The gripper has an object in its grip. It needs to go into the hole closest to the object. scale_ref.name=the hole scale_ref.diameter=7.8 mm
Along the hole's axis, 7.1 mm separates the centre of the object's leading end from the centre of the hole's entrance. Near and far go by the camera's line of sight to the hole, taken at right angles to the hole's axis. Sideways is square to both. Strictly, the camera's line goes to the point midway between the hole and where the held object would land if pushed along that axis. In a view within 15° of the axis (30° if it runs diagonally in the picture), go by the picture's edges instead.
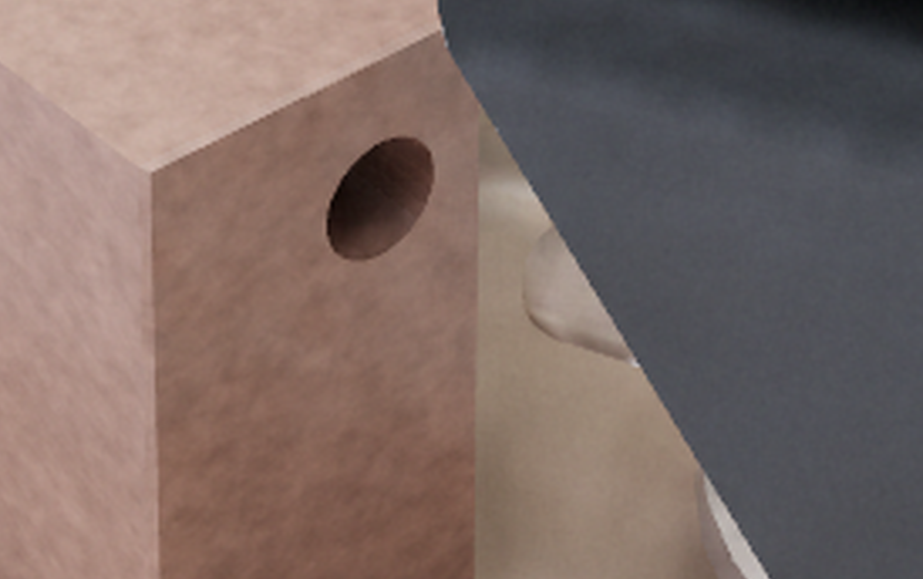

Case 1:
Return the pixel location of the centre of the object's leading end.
(563, 276)
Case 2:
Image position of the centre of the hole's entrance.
(380, 198)
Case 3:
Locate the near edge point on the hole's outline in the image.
(345, 173)
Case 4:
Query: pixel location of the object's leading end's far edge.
(599, 300)
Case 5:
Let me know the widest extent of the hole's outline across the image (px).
140 px
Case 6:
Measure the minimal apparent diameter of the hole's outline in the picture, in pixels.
85 px
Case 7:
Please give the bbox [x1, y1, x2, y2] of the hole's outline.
[326, 136, 434, 261]
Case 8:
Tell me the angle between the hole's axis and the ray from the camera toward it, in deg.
52.6°
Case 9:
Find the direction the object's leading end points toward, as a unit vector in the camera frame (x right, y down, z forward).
[-0.70, -0.26, 0.66]
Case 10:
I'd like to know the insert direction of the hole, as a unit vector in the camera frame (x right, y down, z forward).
[-0.65, -0.51, 0.56]
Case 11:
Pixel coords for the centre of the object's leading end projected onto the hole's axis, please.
(464, 261)
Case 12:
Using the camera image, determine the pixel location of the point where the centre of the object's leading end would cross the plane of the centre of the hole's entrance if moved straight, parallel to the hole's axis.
(480, 215)
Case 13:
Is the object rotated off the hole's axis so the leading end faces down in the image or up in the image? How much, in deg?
down, 13.6°
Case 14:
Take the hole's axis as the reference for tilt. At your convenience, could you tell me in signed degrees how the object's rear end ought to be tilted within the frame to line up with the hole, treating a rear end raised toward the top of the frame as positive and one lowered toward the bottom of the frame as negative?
-13.6°
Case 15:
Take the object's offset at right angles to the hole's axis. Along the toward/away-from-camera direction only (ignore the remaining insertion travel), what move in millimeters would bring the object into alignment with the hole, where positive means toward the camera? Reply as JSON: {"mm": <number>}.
{"mm": 8.2}
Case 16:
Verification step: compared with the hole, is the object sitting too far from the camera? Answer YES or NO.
YES
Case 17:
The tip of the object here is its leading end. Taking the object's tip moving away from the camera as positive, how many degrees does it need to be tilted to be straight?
-8.0°
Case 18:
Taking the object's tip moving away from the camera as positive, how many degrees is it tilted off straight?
8.0°
